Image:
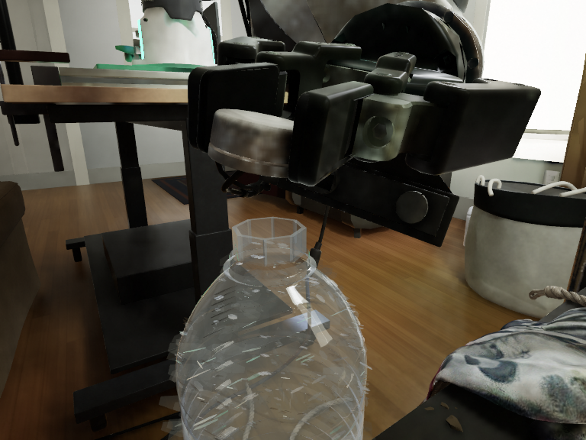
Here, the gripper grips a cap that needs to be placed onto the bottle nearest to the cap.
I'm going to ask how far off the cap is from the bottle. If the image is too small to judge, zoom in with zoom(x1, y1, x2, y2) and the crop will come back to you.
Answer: zoom(140, 60, 330, 250)
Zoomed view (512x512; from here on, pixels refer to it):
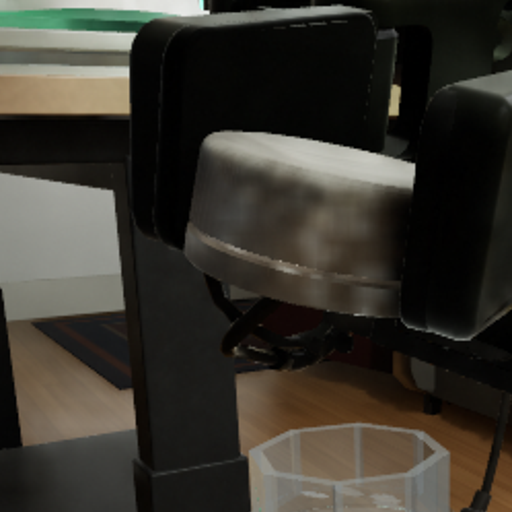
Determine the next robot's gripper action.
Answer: Swing the cap's tail end 11.9° left and 5.2° away from the camera, pivoting on its bottom. Move the cap 2.2 mm right and 4.6 mm away from the camera. Then guide it straight on.
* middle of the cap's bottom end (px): (322, 275)
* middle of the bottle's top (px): (348, 451)
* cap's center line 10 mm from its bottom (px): (339, 178)
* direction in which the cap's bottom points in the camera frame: [-0.21, 0.91, 0.35]
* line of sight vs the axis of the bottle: 72.0°
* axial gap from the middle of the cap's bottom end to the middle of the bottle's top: 20.8 mm
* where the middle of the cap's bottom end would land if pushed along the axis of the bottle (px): (329, 464)
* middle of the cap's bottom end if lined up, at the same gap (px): (343, 268)
